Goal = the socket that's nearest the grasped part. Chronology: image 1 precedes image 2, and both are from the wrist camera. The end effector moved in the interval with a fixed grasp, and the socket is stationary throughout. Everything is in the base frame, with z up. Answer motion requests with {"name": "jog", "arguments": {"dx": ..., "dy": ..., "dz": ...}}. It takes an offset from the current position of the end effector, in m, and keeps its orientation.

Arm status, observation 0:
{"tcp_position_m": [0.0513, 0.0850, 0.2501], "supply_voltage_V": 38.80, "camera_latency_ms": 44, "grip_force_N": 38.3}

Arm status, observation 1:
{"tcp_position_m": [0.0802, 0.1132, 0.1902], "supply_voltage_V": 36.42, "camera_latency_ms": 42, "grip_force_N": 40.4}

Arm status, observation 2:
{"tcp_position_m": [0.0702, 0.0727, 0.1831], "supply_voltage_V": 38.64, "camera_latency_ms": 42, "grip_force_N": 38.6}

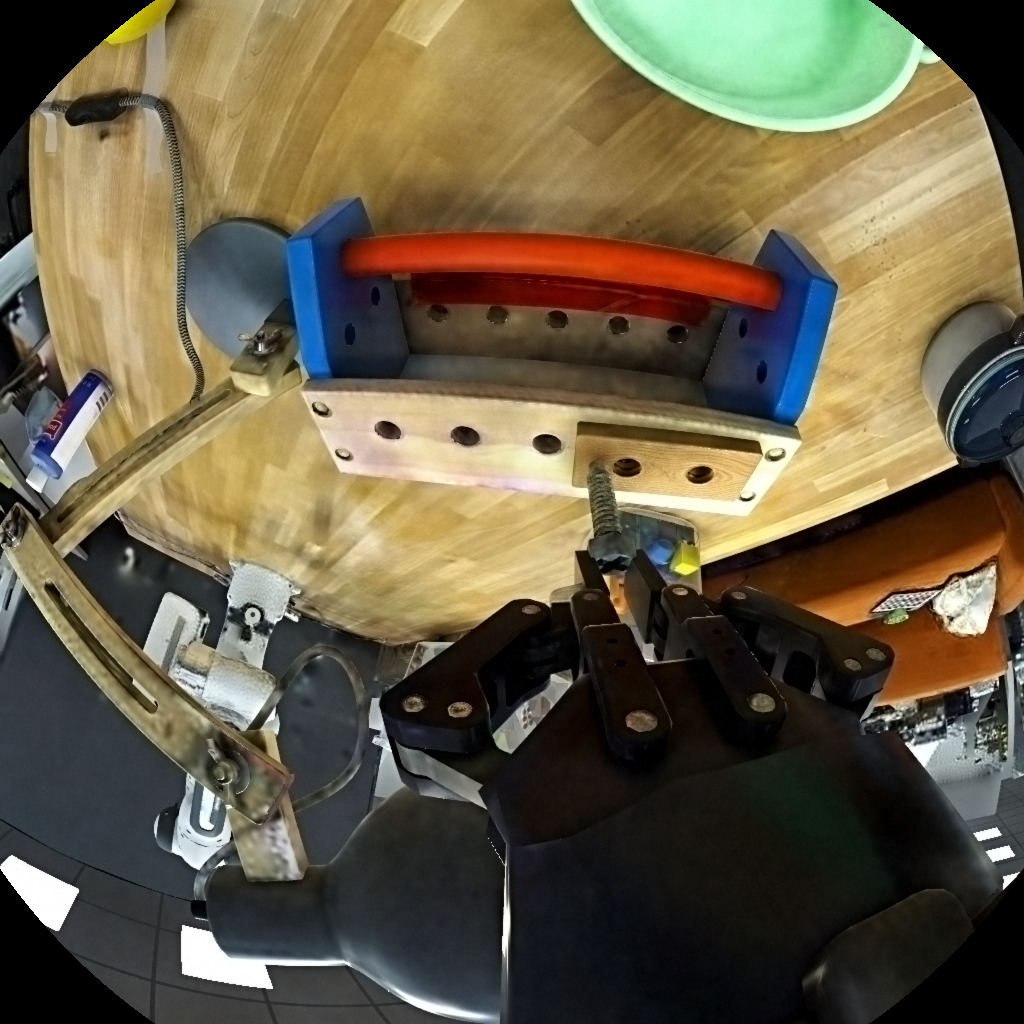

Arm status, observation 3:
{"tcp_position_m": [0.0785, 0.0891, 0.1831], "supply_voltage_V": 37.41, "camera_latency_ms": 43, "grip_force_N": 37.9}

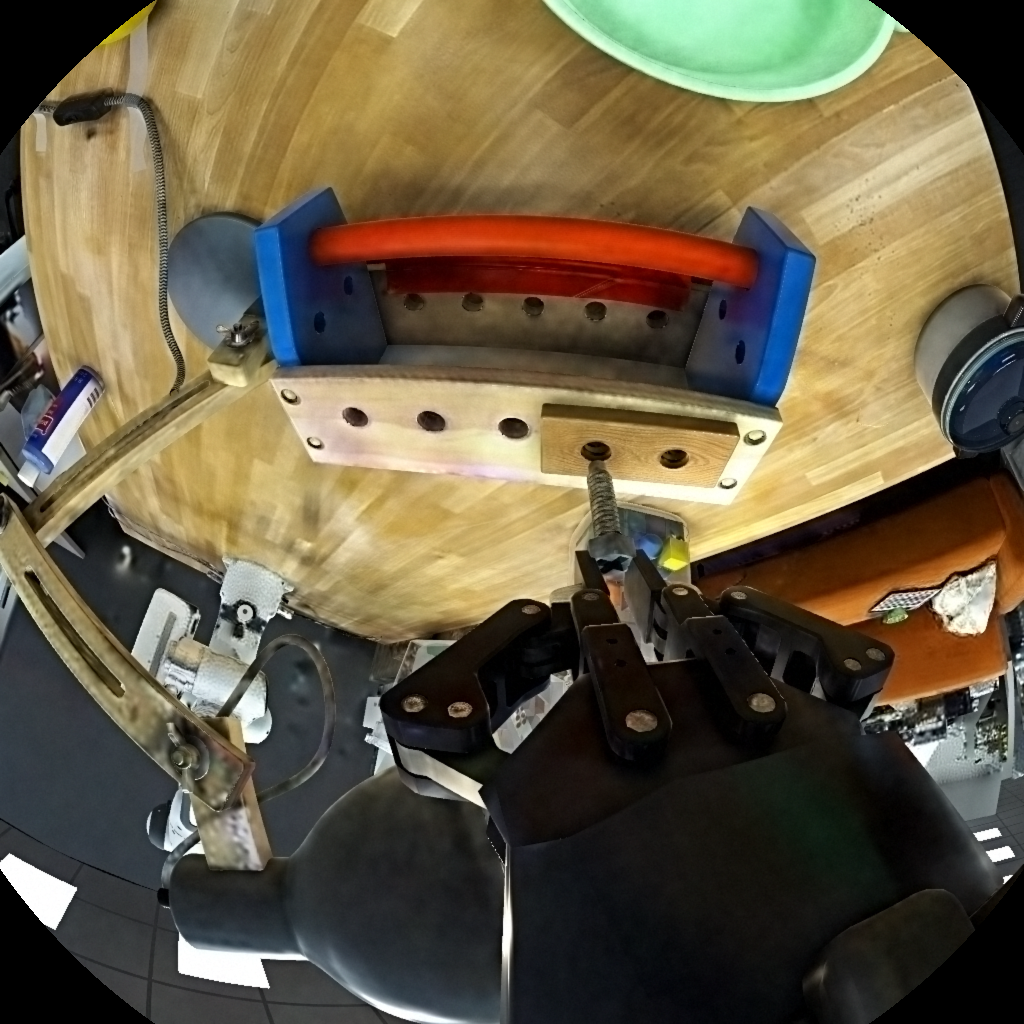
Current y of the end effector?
0.0891 m

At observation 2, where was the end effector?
[0.0702, 0.0727, 0.1831]

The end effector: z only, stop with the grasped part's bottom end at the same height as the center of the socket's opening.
{"name": "jog", "arguments": {"dx": 0.0000, "dy": 0.0000, "dz": -0.0033}}
